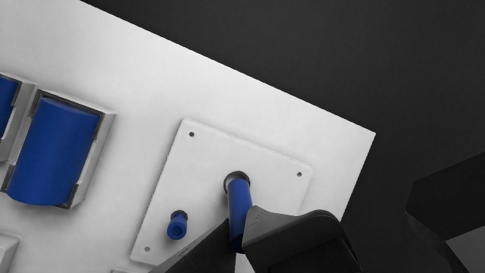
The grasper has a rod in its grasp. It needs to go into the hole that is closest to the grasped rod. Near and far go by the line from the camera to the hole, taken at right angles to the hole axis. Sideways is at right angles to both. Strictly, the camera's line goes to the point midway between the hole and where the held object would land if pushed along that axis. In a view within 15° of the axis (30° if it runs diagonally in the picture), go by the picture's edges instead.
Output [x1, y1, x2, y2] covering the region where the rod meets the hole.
[180, 150, 280, 250]
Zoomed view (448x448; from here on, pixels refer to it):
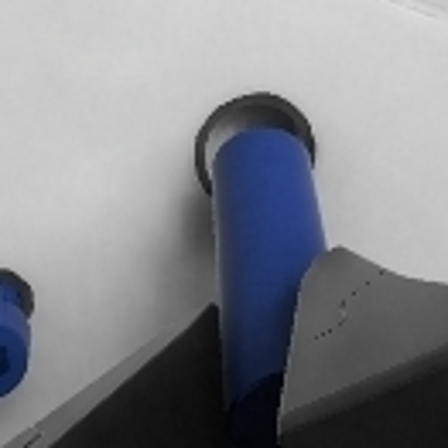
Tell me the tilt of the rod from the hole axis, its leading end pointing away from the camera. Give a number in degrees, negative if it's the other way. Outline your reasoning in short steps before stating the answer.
Leading end at [261, 166]
30 mm back along its center line: [278, 303]
If it were straight, that would be at [297, 235]
The difference has a component of 55.4 px further from the camera
At about 6.93 px/mm, that's 55.4 / 6.93 = 8.0 mm
Its back end leans asin(8.0 / 30) = 15° that way, so its leading end points nearer to the camera
Answer: -15
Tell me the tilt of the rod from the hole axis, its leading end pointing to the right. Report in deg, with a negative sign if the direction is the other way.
+13
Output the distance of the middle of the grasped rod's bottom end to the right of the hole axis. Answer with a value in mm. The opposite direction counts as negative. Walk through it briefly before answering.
Leading end at [261, 166], hole at [255, 152]
Gap along the axis ≈ 7.9 mm
Pushed straight in, it lands at [253, 152]
Its miss has a component of 1.4 px to the left
Scale that way ≈ 5.94 px/mm
Offset = 1.4 / 5.94 = 0.2 mm
Answer: -0.2
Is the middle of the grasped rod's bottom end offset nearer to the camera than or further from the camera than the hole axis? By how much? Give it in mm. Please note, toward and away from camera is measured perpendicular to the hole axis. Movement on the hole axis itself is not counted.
nearer, 0.3 mm
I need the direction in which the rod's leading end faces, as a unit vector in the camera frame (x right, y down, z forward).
[-0.10, -0.42, 0.90]
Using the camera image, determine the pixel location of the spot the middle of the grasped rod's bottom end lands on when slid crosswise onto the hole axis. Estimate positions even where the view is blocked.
[263, 167]
